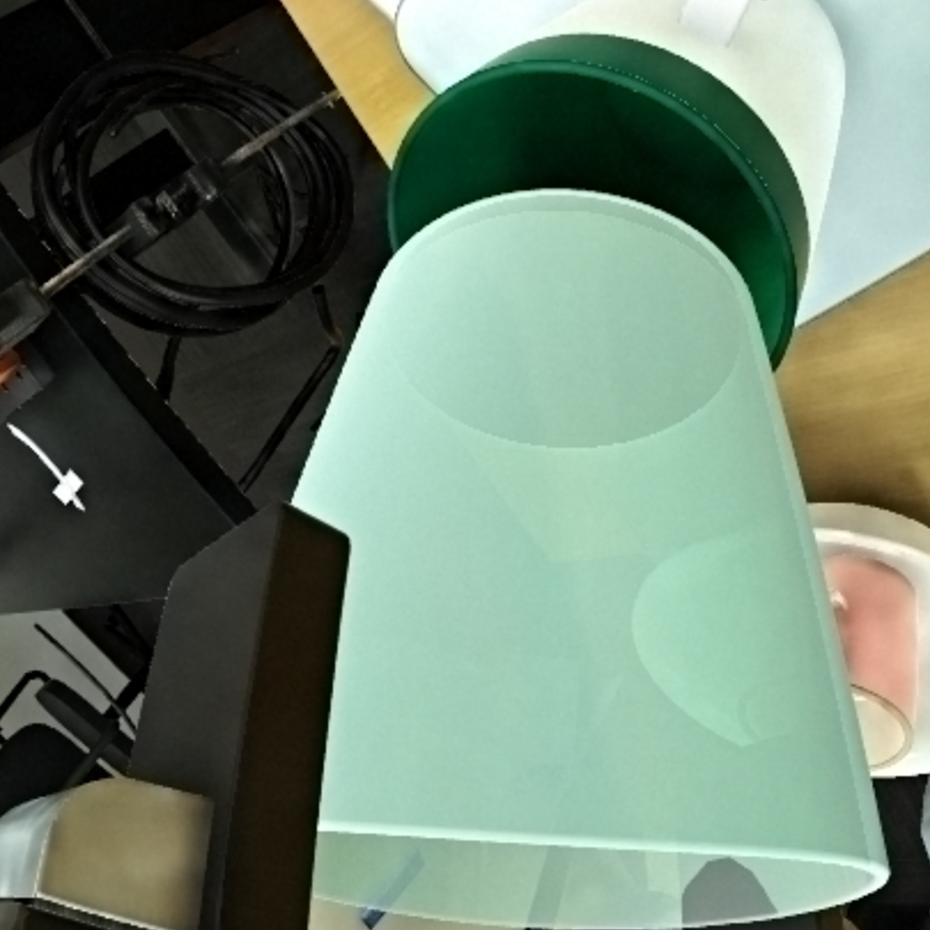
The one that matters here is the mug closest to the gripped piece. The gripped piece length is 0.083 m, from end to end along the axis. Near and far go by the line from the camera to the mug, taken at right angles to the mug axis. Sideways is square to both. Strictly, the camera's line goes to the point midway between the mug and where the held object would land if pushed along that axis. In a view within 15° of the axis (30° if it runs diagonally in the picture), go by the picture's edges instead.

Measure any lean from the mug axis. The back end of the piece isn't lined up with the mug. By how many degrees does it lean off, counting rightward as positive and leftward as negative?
+23°
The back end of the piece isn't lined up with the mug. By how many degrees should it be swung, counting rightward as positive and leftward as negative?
-23°
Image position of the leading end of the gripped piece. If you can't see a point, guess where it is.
(563, 332)
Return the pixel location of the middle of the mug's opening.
(576, 272)
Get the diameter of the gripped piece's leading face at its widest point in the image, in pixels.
378 px
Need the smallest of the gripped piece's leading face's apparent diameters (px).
258 px
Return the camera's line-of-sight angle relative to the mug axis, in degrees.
40°
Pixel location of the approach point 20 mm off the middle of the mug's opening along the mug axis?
(526, 341)
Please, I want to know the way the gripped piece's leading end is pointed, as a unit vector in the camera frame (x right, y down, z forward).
[0.04, -0.73, 0.68]
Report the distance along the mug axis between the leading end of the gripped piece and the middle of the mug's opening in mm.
15 mm
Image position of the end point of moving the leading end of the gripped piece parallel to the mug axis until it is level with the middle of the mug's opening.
(598, 279)
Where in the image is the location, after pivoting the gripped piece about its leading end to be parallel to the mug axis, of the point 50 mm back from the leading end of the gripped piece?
(399, 573)
